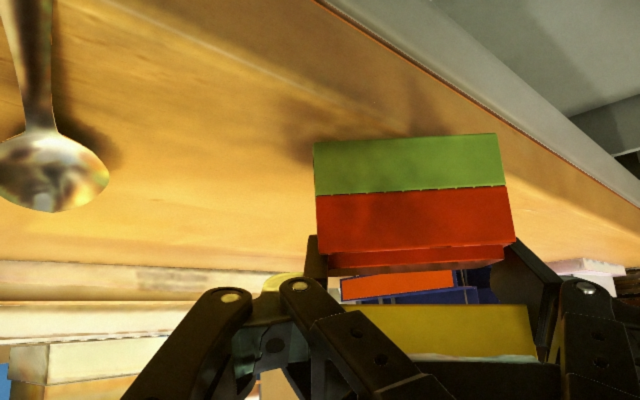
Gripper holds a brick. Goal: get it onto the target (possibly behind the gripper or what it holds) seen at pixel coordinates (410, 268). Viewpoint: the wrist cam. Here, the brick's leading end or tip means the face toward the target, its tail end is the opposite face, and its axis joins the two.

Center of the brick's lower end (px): (415, 311)
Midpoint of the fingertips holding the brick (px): (405, 252)
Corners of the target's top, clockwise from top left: (327, 268), (509, 258), (479, 268), (326, 277)
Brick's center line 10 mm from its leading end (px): (417, 342)
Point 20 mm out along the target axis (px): (417, 327)
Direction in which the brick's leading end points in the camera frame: [0.00, -0.92, 0.39]
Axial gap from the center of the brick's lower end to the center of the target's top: 14.7 mm
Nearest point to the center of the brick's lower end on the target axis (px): (415, 311)
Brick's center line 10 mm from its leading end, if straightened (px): (418, 342)
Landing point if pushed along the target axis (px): (410, 268)
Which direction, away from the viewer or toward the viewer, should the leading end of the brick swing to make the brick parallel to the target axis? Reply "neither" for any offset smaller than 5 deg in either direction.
Toward
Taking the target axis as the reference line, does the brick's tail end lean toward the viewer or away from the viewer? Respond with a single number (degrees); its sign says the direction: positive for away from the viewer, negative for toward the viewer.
-7.5
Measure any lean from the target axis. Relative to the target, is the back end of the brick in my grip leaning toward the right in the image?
No
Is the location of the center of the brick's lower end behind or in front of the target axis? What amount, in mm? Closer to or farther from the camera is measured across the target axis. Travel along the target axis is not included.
Unclear from this view: probably between 10.0 mm in front and 4.0 mm behind. A closer look or another angle would help.
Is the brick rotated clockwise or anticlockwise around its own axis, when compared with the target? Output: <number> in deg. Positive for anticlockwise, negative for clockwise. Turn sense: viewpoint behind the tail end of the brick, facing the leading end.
-0.1
